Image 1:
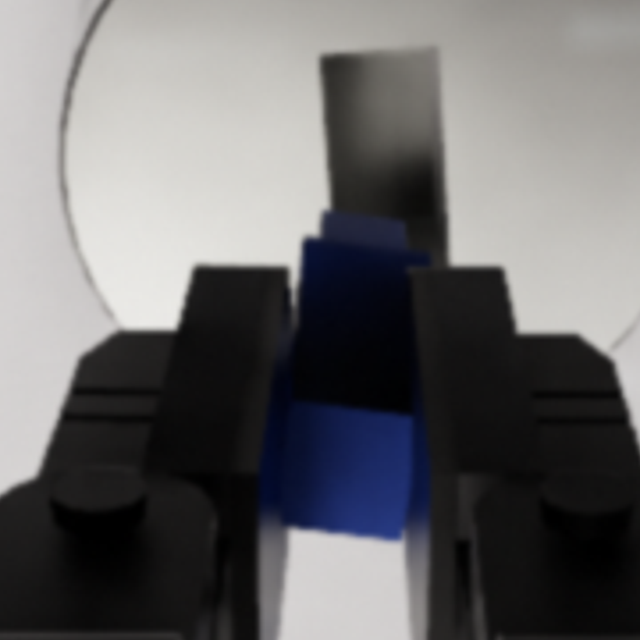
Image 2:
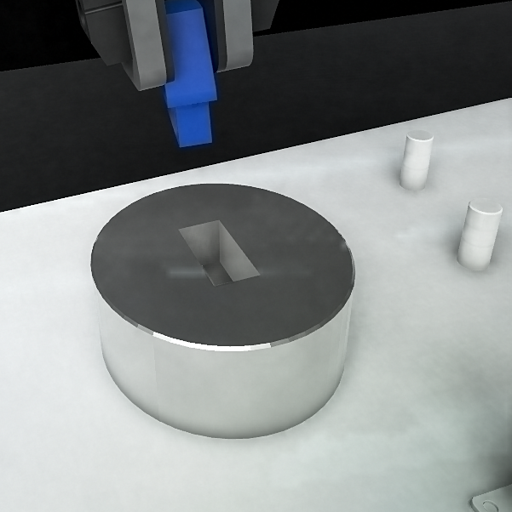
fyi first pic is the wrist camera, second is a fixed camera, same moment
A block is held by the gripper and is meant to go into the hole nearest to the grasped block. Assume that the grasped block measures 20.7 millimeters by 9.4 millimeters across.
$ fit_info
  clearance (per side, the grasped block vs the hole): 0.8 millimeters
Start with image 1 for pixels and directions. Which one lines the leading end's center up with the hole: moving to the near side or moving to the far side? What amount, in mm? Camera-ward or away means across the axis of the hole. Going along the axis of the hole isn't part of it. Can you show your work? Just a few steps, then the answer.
Image 1: leading end at (346, 321), hole at (386, 163)
Image 2: leading end at (188, 125), hole at (216, 250)
Let g be the gap along the axis, d the offset away from image 1's camera, and s the offset to the right in image 1
s ≈ -5.8 mm
In image 1 it looks 11.4 mm out along the axis: 0.36 g + 0.93 d + 0.04 s = 11.4
In image 2 it looks 25.9 mm out along the axis: 0.78 g - 0.54 d + 0.31 s = 25.9
Solving: g = 34.8 mm, d = -1.0 mm
Final answer: 1.0 mm to the far side

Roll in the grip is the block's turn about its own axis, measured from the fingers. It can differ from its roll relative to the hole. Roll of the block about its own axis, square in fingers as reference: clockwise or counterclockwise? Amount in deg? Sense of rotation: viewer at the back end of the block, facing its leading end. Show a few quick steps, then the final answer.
Across its leading end, its midline runs from (305, 315) to (387, 326)
Square in the fingers, that would run from (305, 321) to (387, 321)
So it's rolled about 8° clockwise
Final answer: 8° clockwise

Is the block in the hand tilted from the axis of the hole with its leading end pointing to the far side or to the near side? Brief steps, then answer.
If it were straight, the block would be seen about 25° from end-on
It's seen about 23° from end-on
Its back end leans 25 - 23 = 2° to the near side, so its leading end points to the far side
Final answer: Far side

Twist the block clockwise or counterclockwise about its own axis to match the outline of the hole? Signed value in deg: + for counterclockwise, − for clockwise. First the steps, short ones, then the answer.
Across its leading end, its midline runs from (305, 315) to (387, 326)
Matched to the hole, that would run from (305, 324) to (387, 318)
So it's rolled about 12° clockwise
Final answer: 12

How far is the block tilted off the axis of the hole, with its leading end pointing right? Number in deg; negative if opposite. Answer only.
3

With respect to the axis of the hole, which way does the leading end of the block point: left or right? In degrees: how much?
3° right
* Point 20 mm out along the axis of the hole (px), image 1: (404, 246)
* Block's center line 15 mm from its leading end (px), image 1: (346, 402)
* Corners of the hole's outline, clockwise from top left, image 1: (319, 54), (438, 45), (450, 268), (335, 278)
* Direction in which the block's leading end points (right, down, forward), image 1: [-0.04, -0.33, 0.94]
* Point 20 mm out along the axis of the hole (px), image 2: (216, 179)
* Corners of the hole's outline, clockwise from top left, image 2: (178, 229), (219, 219), (260, 274), (214, 286)
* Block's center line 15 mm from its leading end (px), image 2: (181, 59)
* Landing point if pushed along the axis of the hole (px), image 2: (192, 255)
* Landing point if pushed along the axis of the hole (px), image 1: (323, 165)
